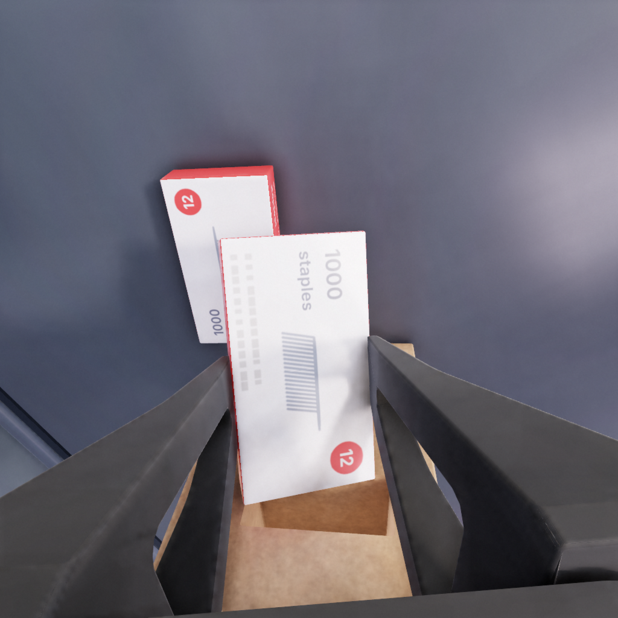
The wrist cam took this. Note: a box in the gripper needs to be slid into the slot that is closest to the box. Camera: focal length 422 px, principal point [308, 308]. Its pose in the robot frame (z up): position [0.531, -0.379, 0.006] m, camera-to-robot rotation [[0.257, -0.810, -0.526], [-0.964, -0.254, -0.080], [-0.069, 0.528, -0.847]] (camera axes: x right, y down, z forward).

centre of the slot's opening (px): [318, 499]
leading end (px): [306, 480]
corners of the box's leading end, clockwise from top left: [239, 480], [359, 457], [375, 479], [243, 506]
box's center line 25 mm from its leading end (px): [300, 394]
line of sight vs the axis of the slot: 34°
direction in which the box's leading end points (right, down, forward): [0.06, 0.99, 0.15]
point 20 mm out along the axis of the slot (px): [315, 452]
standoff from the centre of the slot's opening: 7.5 mm
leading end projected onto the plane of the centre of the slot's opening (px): [307, 496]
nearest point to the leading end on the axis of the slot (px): [317, 482]
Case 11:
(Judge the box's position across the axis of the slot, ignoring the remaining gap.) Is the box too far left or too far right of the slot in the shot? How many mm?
Left, 3.0 mm
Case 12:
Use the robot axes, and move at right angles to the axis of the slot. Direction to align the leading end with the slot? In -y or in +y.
-y
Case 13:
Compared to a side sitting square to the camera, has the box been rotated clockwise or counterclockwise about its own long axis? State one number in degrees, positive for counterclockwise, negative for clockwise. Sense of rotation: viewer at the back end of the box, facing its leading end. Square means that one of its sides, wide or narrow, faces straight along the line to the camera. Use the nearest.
12
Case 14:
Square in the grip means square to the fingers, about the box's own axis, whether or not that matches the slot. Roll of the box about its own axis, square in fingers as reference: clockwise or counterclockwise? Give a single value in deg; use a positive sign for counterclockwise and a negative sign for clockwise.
13
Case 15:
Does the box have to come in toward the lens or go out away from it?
in
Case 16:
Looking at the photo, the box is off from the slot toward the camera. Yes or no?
No
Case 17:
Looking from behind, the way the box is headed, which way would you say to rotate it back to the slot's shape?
Clockwise.
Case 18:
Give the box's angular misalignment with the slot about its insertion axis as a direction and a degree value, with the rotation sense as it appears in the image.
anticlockwise 21 deg
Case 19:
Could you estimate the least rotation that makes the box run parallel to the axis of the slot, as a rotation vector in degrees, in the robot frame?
[7, -22, -2]
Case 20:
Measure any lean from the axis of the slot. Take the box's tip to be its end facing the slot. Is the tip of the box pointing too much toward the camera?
Yes
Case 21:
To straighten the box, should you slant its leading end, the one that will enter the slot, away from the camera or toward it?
away
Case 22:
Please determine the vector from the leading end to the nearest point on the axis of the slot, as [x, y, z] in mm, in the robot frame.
[1.0, -3.0, 0.8]
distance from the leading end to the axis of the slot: 3.2 mm
